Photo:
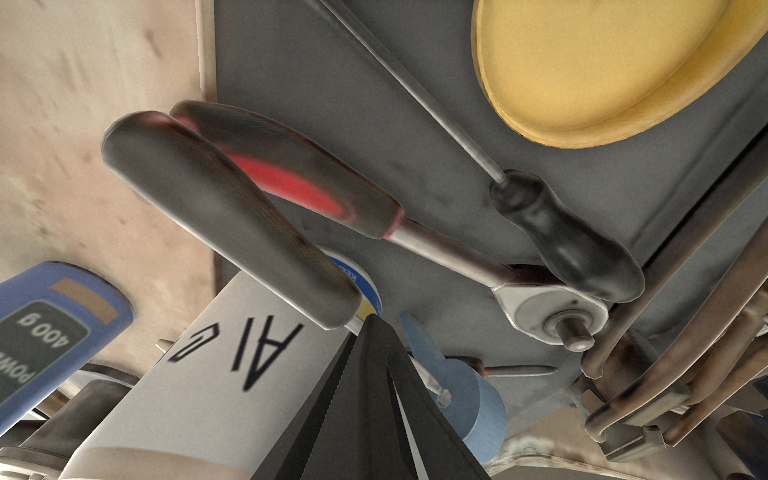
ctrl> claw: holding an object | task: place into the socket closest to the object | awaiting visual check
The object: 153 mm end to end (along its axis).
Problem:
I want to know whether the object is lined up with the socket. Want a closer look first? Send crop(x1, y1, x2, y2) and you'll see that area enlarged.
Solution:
crop(380, 340, 480, 440)
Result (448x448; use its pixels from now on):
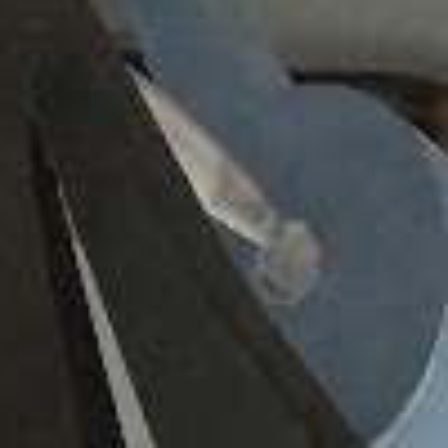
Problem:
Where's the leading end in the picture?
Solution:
(273, 231)
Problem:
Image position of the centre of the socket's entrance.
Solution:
(286, 260)
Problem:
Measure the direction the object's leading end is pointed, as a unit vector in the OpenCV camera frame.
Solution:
[0.65, 0.69, 0.32]
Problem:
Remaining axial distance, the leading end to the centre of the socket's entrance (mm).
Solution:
3.6 mm
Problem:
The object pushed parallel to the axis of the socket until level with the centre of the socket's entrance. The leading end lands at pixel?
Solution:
(293, 246)
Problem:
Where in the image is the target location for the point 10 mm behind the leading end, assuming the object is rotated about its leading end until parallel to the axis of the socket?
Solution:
(215, 188)
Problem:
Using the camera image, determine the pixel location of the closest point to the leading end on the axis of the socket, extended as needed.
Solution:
(265, 245)
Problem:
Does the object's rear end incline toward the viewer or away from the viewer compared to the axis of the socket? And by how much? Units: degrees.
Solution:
0 degrees
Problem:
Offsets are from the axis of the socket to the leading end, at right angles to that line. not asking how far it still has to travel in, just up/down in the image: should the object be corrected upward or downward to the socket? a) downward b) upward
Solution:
a
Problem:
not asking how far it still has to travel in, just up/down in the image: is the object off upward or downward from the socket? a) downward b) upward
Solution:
b
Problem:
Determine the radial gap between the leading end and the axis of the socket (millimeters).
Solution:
1.6 mm
